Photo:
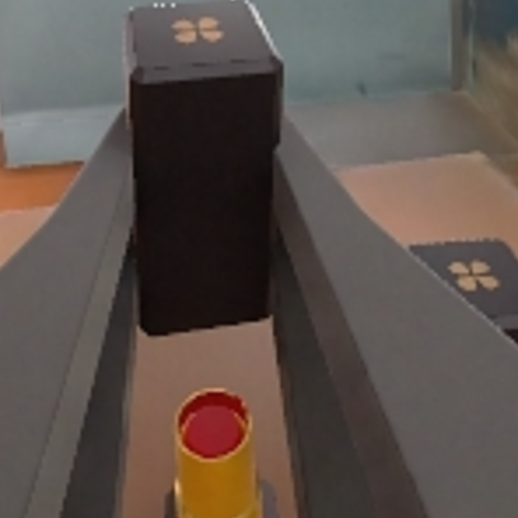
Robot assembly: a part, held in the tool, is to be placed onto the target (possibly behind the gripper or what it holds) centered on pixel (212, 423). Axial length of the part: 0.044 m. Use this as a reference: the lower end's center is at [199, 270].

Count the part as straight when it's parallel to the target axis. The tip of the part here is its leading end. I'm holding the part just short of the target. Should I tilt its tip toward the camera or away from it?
Toward the camera.
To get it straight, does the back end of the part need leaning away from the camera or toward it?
Away from the camera
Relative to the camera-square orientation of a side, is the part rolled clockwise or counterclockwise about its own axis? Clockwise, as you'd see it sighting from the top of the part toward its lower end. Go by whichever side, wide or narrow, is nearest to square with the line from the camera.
counterclockwise
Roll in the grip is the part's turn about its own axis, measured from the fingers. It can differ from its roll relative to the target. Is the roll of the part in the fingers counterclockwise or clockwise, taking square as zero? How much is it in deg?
7.7° counterclockwise
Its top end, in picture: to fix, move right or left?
left
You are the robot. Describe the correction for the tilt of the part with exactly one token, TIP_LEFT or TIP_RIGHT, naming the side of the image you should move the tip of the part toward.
TIP_RIGHT
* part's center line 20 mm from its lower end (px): [198, 168]
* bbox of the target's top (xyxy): [173, 389, 251, 461]
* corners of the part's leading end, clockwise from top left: [132, 229], [246, 214], [277, 318], [139, 339]
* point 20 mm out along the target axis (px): [203, 316]
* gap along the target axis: 29 mm
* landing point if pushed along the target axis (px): [211, 425]
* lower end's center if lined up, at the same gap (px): [199, 268]
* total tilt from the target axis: 11.1°
